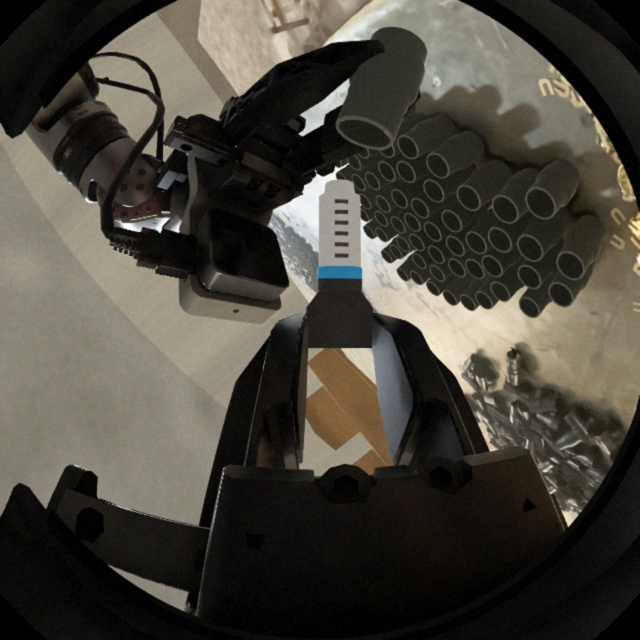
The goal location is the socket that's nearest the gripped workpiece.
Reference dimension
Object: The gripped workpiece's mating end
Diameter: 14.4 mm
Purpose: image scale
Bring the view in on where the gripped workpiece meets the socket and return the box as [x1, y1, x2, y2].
[180, 30, 470, 320]
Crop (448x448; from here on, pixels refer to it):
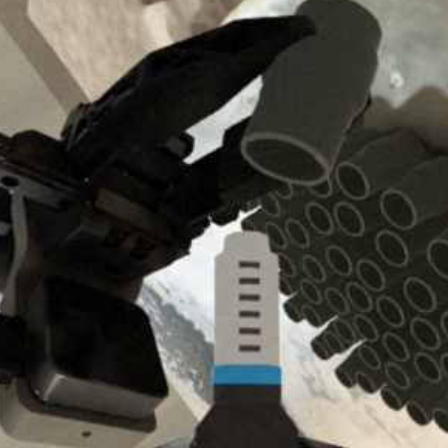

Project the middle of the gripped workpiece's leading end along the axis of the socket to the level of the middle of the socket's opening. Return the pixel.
(270, 174)

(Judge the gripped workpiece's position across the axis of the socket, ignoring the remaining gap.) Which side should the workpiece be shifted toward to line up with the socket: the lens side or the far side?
the lens side

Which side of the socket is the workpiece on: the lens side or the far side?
the far side

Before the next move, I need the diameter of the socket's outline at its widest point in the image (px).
83 px

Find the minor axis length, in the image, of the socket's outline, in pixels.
37 px

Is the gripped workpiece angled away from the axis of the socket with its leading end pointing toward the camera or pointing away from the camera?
away

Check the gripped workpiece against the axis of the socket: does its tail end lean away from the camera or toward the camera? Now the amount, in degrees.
toward, 2°

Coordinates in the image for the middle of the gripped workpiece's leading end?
(246, 238)

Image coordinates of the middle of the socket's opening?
(284, 162)

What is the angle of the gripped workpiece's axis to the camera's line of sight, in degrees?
71°
